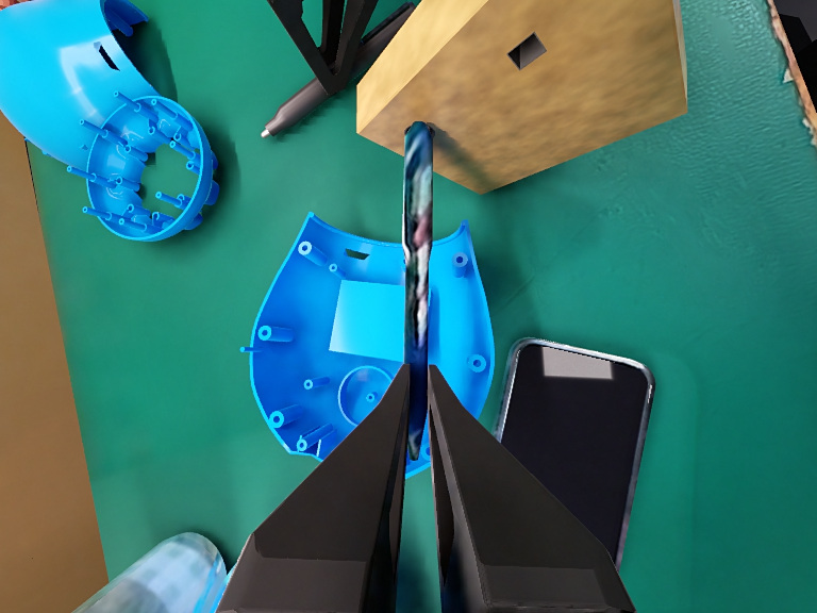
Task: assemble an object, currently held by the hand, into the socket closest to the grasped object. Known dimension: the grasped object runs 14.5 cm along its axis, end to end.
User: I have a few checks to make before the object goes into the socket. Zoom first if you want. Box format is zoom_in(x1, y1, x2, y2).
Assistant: zoom_in(330, 50, 500, 220)
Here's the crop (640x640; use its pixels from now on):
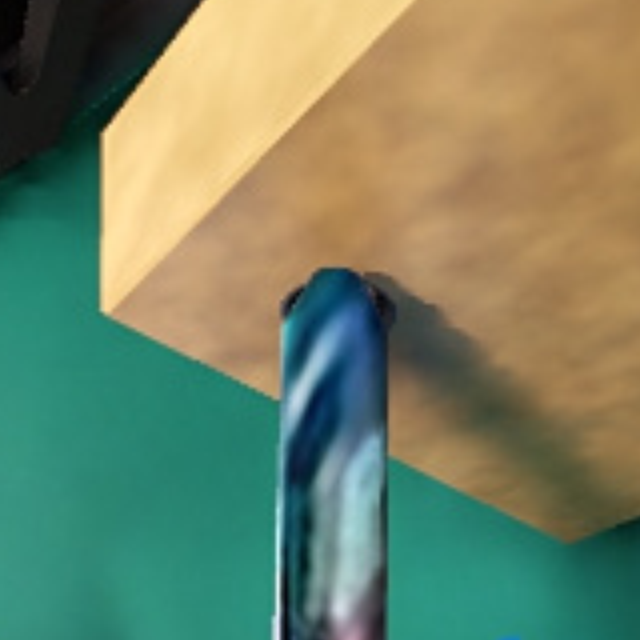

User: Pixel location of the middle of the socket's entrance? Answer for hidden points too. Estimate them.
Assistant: (338, 313)

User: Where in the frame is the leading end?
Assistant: (336, 279)

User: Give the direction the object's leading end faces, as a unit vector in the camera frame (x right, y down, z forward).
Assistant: [0.01, -1.00, -0.04]

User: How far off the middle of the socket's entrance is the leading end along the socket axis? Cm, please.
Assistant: 0.2 cm

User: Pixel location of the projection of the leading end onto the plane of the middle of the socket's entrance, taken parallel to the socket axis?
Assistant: (336, 263)

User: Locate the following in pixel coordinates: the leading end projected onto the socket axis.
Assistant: (338, 329)

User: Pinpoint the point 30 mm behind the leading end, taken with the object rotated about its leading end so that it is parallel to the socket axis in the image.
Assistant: (337, 544)

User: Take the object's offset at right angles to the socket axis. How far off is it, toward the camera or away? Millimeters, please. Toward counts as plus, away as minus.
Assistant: +8 mm

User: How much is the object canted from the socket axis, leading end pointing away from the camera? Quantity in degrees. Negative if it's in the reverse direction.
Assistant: -3
